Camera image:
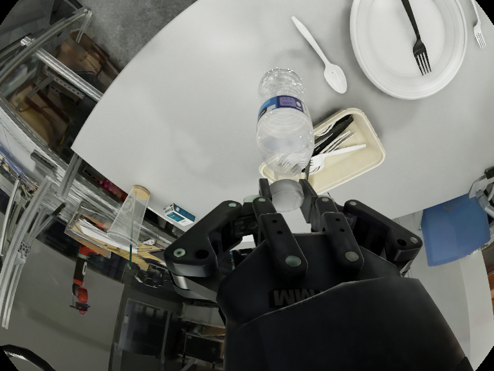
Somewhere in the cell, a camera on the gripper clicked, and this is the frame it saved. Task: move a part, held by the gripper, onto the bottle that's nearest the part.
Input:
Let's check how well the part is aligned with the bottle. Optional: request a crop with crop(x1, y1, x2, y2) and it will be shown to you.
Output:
crop(240, 130, 340, 230)
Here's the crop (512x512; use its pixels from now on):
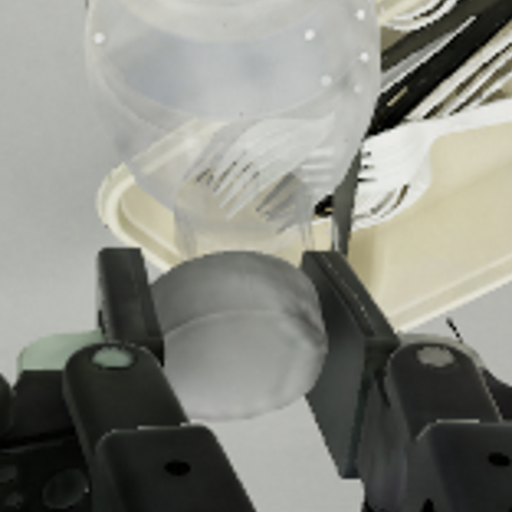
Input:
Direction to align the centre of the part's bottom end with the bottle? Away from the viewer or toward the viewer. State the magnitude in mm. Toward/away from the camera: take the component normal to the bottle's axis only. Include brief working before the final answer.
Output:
Leading end at (225, 310), bottle at (245, 250)
Gap along the axis ≈ 14.6 mm
Pushed straight on, it lands at (223, 240)
Its miss has a component of 11.0 px toward the viewer
Scale that way ≈ 3.85 px/mm
Offset = 11.0 / 3.85 = 2.9 mm
Final answer: away, 2.9 mm
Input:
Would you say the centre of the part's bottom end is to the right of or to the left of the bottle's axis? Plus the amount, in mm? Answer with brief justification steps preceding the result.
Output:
Leading end at (225, 310), bottle at (245, 250)
Gap along the axis ≈ 14.6 mm
Pushed straight on, it lands at (223, 240)
Its miss has a component of 21.2 px to the left
Scale that way ≈ 5.88 px/mm
Offset = 21.2 / 5.88 = 3.6 mm
Final answer: left, 3.6 mm
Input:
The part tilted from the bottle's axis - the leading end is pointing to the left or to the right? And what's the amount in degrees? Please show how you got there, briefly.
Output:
Leading end at (225, 310)
10 mm back along its center line: (233, 361)
If it were straight, that would be at (227, 362)
The difference has a component of 6.4 px to the right
At about 6.48 px/mm, that's 6.4 / 6.48 = 1.0 mm
Its tail end leans asin(1.0 / 10) = 6° that way, so its leading end points to the left
Final answer: left, 6°
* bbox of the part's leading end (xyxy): [133, 247, 316, 365]
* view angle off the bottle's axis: 50°
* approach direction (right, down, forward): [0.09, -0.79, 0.61]
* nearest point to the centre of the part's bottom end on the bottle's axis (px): (248, 320)
